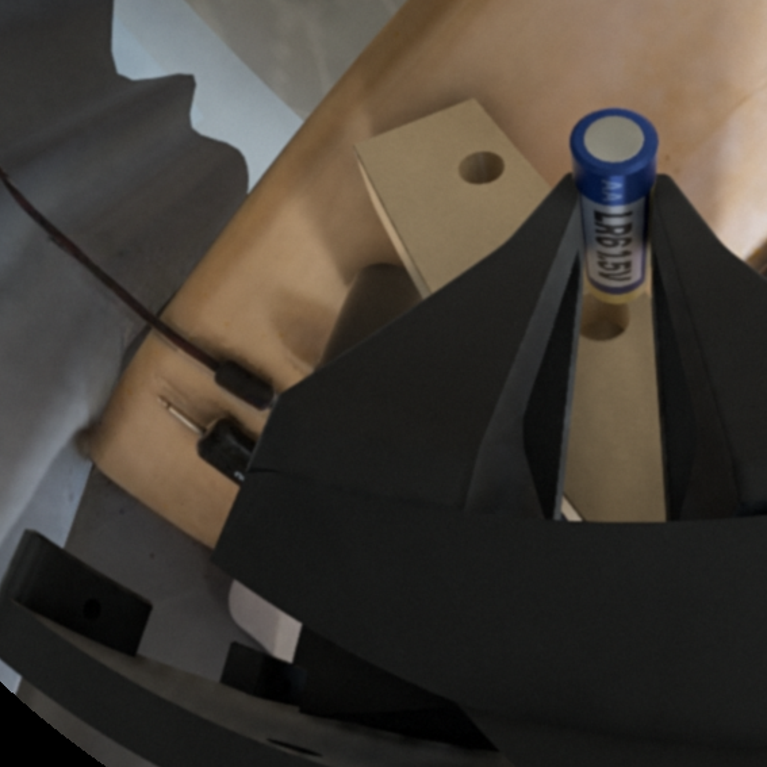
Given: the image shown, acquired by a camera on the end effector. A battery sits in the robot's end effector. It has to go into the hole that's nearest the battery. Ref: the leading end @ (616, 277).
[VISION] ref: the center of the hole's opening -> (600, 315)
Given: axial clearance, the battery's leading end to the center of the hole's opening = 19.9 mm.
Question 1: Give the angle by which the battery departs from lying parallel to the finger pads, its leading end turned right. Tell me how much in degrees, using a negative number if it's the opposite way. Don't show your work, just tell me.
0.2

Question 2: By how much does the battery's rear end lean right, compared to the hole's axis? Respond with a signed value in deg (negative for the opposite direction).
-0.8
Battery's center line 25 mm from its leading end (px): (615, 220)

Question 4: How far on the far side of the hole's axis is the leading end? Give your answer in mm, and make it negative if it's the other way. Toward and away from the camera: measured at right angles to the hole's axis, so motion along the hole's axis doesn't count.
-2

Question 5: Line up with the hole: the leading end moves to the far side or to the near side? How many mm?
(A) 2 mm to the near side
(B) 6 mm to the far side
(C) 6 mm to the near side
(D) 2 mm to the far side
D
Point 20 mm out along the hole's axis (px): (598, 270)
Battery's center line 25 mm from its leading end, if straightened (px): (617, 204)
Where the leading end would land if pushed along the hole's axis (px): (616, 321)
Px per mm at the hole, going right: 4.0
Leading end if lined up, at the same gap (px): (598, 270)

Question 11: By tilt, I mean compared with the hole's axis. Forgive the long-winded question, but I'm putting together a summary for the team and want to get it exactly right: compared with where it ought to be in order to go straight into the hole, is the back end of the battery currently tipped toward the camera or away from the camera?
Toward

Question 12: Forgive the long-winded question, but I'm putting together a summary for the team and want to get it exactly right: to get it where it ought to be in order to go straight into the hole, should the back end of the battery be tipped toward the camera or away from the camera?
Away
